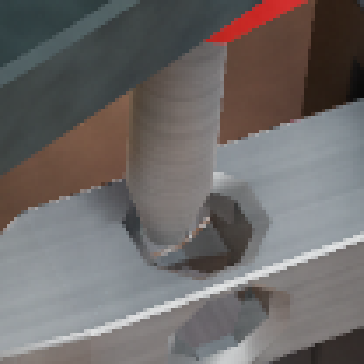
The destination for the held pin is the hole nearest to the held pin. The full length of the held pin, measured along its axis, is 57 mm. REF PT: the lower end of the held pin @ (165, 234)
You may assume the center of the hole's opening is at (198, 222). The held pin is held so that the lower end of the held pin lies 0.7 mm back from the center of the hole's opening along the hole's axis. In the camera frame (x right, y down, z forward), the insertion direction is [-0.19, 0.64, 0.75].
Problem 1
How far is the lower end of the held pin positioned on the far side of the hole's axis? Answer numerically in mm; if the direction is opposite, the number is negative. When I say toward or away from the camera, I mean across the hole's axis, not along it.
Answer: -2
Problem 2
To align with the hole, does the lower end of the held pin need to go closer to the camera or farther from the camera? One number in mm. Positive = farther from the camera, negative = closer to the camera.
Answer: 2
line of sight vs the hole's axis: 37.7°
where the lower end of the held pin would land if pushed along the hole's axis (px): (164, 240)
